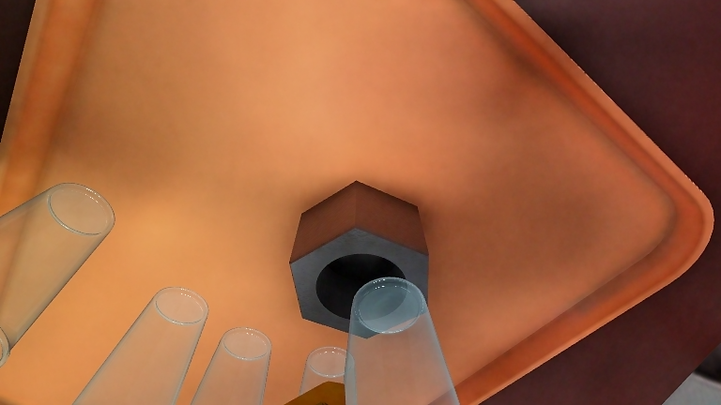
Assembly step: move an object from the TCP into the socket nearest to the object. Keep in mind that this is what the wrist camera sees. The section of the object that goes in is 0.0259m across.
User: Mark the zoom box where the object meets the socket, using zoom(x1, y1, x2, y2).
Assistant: zoom(270, 195, 480, 405)
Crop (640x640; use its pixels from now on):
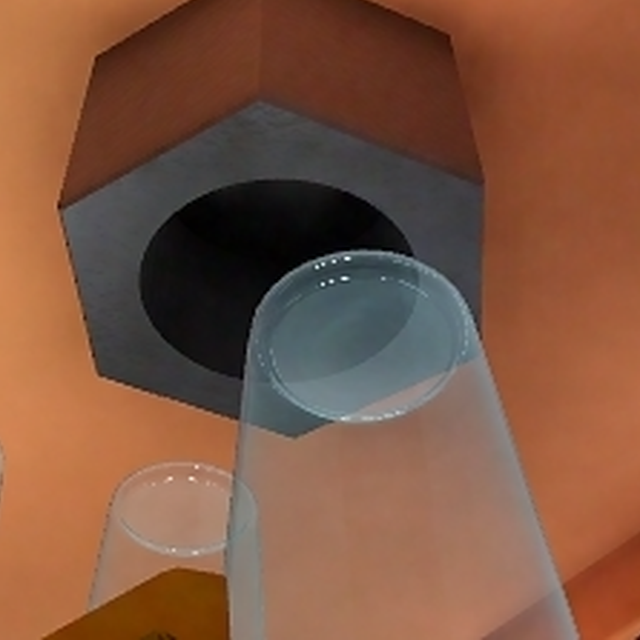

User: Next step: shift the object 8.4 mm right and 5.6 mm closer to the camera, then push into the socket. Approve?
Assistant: Not yet. That move goes the wrong way. Swing the object's back end 5 degrees farther from the camera, pivoting on its leading end. Move the object 8.4 mm left and 5.6 mm closer to the camera. Then slide it straight in.
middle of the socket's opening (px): (278, 287)
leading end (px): (361, 339)
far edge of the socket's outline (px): (285, 383)
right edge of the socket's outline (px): (419, 282)
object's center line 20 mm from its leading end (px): (377, 495)
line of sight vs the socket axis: 45 degrees
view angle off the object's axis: 42 degrees
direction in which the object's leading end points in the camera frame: [-0.01, -0.44, 0.90]
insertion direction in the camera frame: [0.00, -0.52, 0.85]
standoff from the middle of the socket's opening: 2.3 mm
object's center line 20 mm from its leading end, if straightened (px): (374, 508)
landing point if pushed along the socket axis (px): (359, 323)
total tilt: 5 degrees
